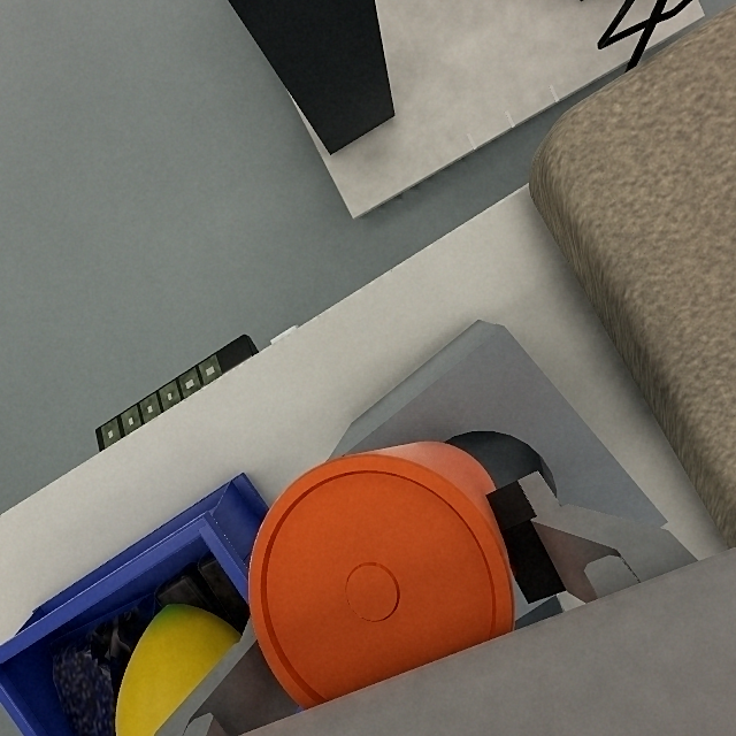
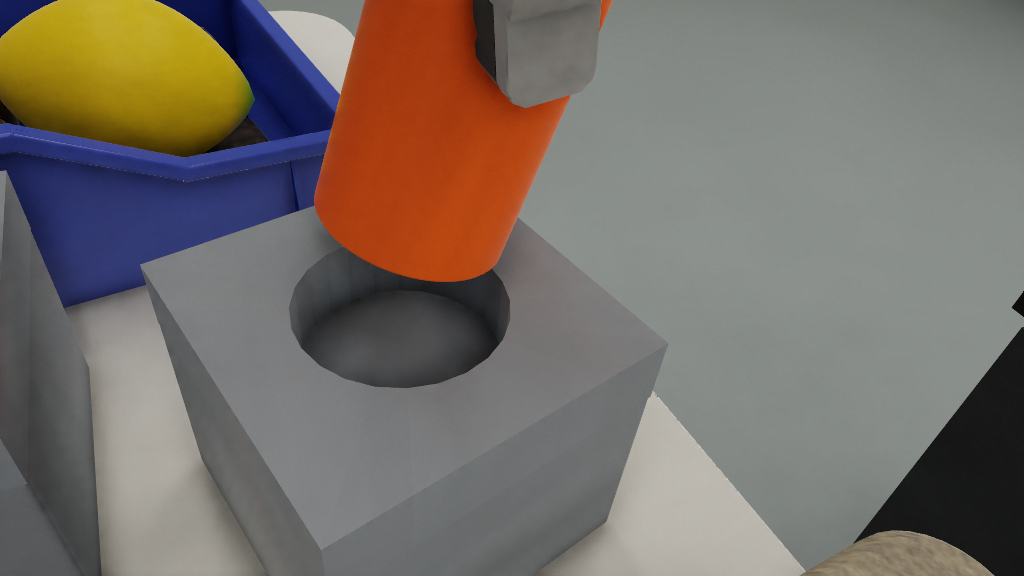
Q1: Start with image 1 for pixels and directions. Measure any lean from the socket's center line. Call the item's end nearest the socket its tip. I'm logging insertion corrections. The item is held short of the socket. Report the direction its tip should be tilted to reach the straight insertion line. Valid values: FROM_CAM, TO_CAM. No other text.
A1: TO_CAM
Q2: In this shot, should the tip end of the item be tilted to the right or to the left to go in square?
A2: It should be tilted to the left.
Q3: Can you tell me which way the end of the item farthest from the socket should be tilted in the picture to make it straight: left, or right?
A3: Right
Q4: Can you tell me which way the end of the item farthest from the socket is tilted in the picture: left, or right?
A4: Left
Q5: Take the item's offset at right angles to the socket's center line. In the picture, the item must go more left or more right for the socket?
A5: More right
